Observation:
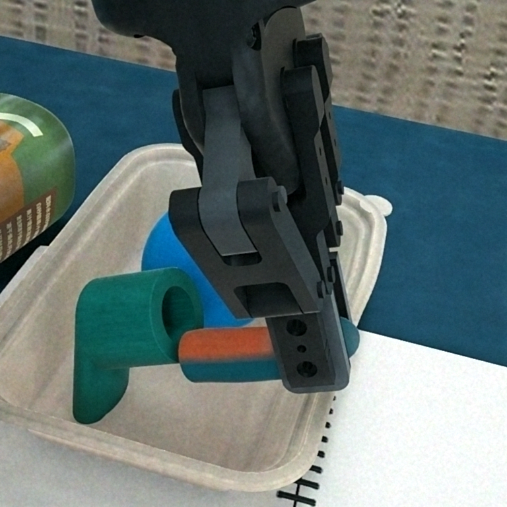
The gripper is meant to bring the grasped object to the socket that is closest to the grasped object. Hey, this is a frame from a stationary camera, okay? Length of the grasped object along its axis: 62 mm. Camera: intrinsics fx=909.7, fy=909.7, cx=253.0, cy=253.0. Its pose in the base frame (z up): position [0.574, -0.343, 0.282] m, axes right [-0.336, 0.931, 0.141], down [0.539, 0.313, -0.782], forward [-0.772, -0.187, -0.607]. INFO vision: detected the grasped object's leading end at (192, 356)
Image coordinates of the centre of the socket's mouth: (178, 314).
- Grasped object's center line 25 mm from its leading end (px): (254, 351)
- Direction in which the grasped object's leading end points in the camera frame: [-0.89, 0.12, 0.45]
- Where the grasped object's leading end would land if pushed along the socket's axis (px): (184, 356)
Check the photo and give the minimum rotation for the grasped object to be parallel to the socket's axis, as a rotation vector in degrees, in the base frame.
[1, 0, -1]
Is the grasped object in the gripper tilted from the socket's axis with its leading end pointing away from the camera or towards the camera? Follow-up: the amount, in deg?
1.4° towards
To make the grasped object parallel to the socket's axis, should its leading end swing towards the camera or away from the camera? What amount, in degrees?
1.4° away
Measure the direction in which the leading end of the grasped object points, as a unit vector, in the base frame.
[0.01, -0.87, -0.49]
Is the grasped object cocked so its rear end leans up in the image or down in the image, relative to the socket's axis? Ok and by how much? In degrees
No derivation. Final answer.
0.6° down
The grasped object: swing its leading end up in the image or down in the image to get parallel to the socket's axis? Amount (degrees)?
0.6° down
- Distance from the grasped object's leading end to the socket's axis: 15.1 mm
